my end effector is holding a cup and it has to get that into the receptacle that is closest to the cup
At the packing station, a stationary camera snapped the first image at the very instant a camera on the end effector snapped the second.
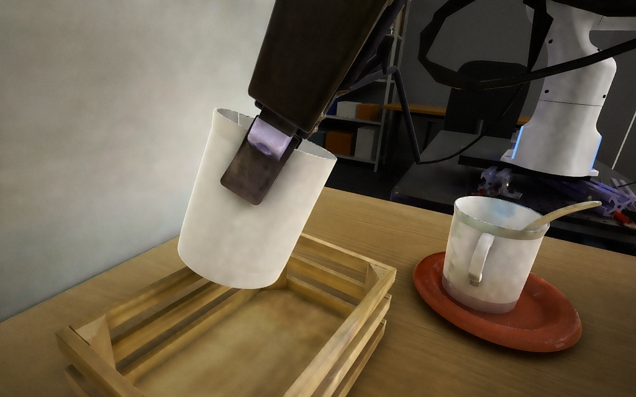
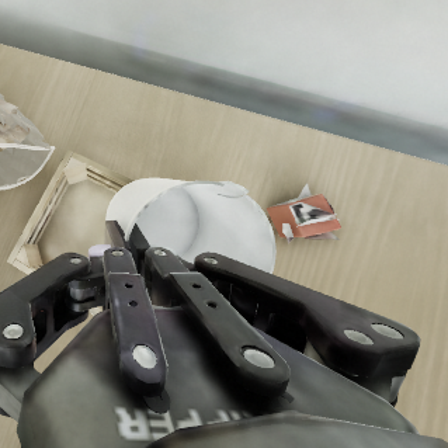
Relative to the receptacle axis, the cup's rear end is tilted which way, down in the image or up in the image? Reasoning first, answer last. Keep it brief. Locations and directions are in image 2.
Leading end at [147, 220]
50 mm back along its center line: [172, 237]
If it were straight, that would be at [162, 211]
The difference has a component of 25.8 px down in the image
At about 1.69 px/mm, that's 25.8 / 1.69 = 15.3 mm
Its rear end leans asin(15.3 / 50) = 18° that way, so its leading end points up in the image
=> Down

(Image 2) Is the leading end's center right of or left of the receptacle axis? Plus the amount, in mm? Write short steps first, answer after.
Leading end at [147, 220], receptacle at [122, 250]
Gap along the axis ≈ 10.9 mm
Pushed straight in, it lands at [145, 221]
Its miss has a component of 24.4 px right
Scale that way ≈ 1.29 px/mm
Offset = 24.4 / 1.29 = 18.9 mm
=> 18.9 mm right

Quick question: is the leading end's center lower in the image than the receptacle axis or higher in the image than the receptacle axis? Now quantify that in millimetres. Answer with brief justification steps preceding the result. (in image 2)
Leading end at [147, 220], receptacle at [122, 250]
Gap along the axis ≈ 10.9 mm
Pushed straight in, it lands at [145, 221]
Its miss has a component of 28.8 px up in the image
Scale that way ≈ 1.26 px/mm
Offset = 28.8 / 1.26 = 22.9 mm
=> 22.9 mm higher
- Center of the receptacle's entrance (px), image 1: [260, 294]
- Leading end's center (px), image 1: [231, 257]
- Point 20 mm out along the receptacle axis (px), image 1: [261, 264]
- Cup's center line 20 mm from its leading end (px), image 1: [242, 229]
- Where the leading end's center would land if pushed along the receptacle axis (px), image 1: [231, 272]
